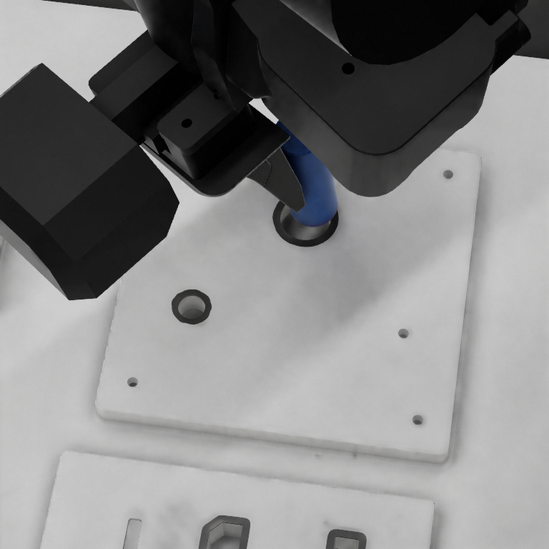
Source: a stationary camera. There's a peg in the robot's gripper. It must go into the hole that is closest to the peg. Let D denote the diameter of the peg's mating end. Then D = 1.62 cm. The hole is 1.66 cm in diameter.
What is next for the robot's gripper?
Swing the peg's tail end 6.3° right and 4.0° farther from the camera, pivoting on its bottom. Move the peg 2.7 mm left and 3.4 mm closer to the camera. Then slide it straight in.
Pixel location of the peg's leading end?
[313, 205]
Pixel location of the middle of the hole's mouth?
[305, 217]
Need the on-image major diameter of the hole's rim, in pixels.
51 px
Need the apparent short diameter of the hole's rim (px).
44 px
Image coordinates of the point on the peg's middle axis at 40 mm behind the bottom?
[300, 148]
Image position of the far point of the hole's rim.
[305, 195]
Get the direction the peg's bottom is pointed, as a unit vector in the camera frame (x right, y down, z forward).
[0.12, 0.41, 0.90]
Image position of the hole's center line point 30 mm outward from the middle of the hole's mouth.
[305, 170]
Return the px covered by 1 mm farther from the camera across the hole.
2.6
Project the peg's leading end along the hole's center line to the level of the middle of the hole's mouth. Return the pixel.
[313, 209]
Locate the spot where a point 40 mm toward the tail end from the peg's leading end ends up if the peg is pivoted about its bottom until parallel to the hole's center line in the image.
[315, 140]
